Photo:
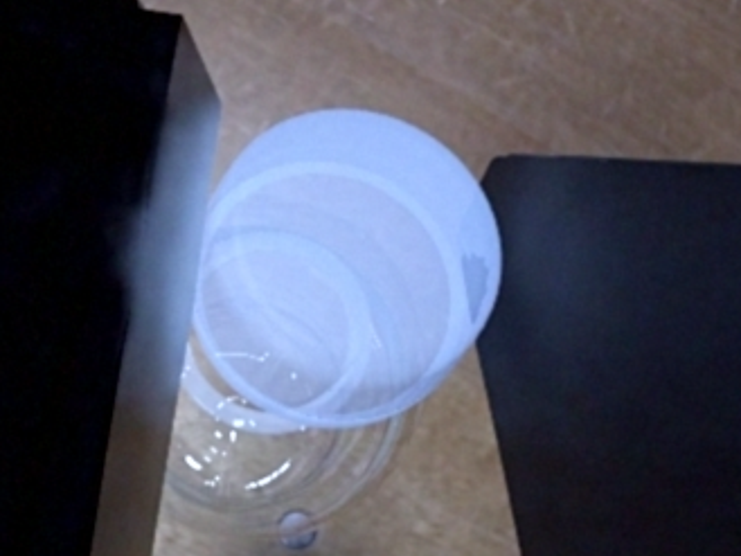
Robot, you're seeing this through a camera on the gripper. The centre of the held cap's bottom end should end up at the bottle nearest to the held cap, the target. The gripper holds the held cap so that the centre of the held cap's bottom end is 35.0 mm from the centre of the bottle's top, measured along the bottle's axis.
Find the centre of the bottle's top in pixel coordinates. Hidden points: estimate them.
(270, 329)
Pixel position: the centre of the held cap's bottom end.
(330, 287)
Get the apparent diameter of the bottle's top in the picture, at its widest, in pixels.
210 px
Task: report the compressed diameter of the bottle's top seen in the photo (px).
202 px
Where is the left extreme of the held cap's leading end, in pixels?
(187, 278)
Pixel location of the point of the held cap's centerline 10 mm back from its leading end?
(353, 251)
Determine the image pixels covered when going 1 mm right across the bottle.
7.1
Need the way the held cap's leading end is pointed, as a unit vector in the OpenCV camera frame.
[-0.21, 0.43, 0.88]
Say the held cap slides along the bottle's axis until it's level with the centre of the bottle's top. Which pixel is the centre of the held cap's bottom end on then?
(292, 345)
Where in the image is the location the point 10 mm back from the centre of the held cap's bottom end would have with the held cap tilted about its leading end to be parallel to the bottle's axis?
(347, 260)
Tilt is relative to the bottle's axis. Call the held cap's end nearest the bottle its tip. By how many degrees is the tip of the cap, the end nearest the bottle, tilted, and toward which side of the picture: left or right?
3° to the left
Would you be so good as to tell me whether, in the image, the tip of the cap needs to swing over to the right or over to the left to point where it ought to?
It needs to swing 3° over to the right.
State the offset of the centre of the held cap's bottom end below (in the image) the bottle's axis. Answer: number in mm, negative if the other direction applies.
2.3
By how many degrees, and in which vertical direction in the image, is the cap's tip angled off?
5° down
